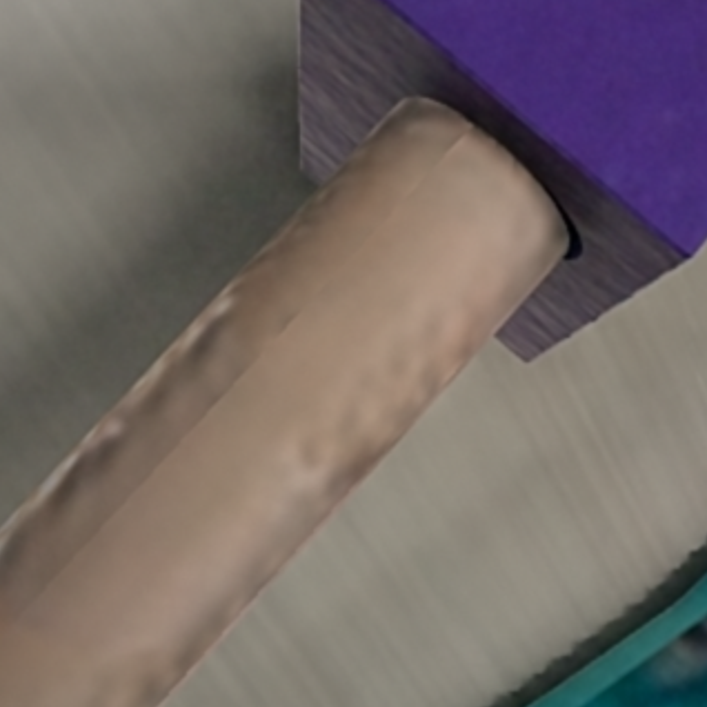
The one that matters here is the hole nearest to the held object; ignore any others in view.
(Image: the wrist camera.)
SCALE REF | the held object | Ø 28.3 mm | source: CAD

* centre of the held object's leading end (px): [487, 173]
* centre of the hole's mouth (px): [494, 184]
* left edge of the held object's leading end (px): [404, 97]
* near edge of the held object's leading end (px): [509, 147]
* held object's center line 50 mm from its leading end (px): [216, 469]
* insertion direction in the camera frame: [0.64, -0.75, 0.15]
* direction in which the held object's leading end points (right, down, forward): [0.66, -0.73, 0.15]
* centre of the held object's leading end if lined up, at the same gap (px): [484, 194]
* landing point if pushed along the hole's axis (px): [497, 162]
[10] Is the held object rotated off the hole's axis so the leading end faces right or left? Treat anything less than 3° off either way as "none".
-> none
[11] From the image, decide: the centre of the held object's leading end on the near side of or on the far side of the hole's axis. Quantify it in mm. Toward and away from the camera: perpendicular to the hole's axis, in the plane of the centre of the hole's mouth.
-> near side, 9 mm
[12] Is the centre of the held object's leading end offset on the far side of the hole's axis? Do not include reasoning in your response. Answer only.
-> no
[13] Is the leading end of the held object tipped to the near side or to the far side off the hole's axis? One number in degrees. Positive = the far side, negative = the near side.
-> 0
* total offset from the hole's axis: 9 mm
